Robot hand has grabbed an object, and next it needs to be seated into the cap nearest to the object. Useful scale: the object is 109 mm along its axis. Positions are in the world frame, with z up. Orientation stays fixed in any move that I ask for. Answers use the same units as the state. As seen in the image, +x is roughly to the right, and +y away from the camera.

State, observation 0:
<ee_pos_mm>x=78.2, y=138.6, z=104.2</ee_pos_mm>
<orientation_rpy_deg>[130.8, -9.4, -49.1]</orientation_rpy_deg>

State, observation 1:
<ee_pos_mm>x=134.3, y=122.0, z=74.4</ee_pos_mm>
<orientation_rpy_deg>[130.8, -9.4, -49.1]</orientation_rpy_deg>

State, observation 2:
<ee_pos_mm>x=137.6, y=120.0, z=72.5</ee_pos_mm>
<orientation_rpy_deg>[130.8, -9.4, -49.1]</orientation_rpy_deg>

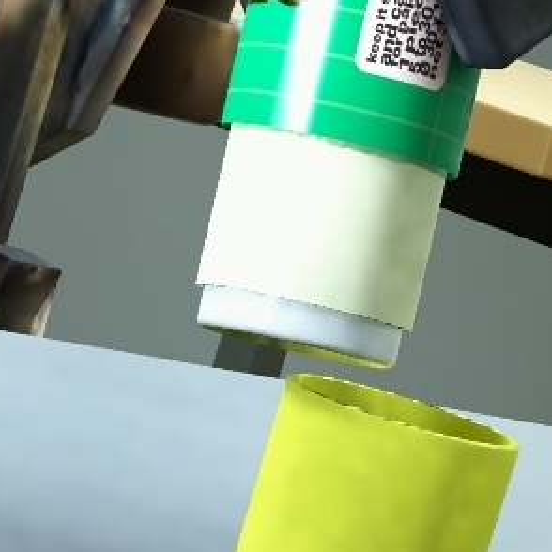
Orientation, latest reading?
[130.8, -9.4, -49.1]
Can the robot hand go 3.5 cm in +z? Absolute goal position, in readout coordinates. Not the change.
x=137.6, y=120.0, z=107.5
